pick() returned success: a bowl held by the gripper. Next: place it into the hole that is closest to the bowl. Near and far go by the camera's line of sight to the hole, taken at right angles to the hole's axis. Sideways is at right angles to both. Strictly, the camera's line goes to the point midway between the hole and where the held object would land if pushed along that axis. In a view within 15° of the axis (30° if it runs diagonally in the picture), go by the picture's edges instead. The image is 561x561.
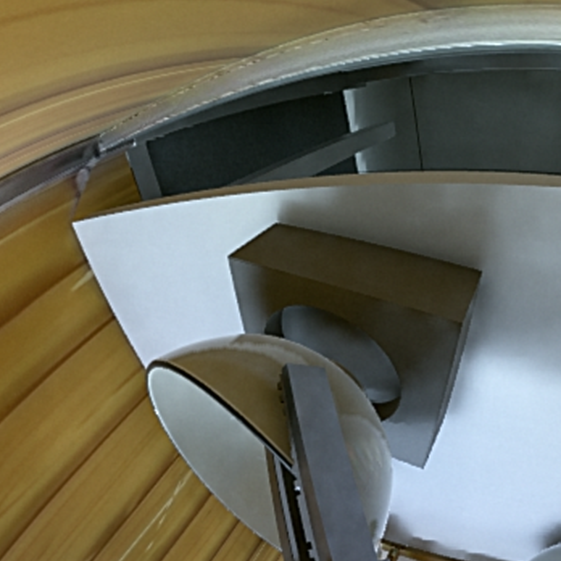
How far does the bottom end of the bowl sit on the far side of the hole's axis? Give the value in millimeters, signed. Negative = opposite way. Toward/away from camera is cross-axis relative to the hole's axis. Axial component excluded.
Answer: -5.9
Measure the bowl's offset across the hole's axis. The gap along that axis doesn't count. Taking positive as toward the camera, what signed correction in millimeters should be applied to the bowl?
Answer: -5.9 mm
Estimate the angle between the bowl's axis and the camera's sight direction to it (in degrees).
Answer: 56°
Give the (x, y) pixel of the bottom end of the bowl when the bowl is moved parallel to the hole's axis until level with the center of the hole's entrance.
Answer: [345, 375]
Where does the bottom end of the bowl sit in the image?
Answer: [334, 391]
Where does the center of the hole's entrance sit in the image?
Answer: [327, 371]
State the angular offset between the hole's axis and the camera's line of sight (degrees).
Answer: 55°
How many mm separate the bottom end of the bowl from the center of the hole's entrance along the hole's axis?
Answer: 11.5 mm
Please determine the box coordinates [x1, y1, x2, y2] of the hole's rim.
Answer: [263, 305, 400, 424]
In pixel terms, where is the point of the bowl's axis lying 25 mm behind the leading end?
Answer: [300, 425]
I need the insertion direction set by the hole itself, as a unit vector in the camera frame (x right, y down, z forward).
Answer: [0.43, -0.56, 0.70]
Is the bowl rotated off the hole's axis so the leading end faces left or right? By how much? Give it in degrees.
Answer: right, 8°
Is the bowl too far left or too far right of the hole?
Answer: right
